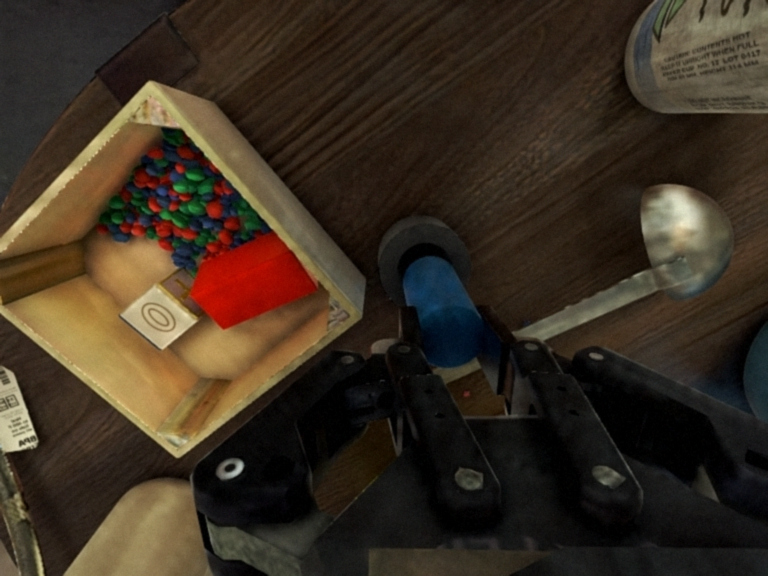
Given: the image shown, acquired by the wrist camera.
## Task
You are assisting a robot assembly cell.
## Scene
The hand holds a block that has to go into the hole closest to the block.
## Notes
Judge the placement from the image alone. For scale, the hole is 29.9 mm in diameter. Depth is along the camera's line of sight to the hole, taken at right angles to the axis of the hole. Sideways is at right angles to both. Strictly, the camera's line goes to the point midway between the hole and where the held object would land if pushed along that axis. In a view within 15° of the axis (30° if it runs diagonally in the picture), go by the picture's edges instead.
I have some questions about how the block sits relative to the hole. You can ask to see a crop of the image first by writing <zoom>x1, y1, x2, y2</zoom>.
<zoom>330, 220, 510, 400</zoom>
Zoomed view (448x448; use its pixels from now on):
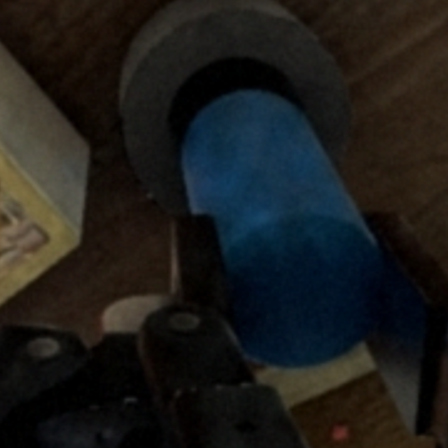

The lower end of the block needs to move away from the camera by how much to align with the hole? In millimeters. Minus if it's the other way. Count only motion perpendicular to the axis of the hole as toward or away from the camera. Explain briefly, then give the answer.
Leading end at (247, 152), hole at (235, 125)
Gap along the axis ≈ 1.6 mm
Pushed straight in, it lands at (246, 150)
Its miss has a component of 26.8 px away from the camera
Scale that way ≈ 4.35 px/mm
Offset = 26.8 / 4.35 = 6.2 mm
Answer: -6.2

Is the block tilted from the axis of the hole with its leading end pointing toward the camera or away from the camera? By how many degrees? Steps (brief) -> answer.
If it were straight, the block would be seen about 19° from end-on
It's seen about 24° from end-on
Its rear end leans 24 - 19 = 5° away from the camera, so its leading end points toward the camera
Answer: Toward, 5°

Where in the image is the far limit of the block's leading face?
(270, 207)

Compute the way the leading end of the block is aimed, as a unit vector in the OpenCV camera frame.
[-0.03, -0.40, 0.92]

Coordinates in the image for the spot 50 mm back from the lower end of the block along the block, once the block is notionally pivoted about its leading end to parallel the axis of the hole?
(284, 241)
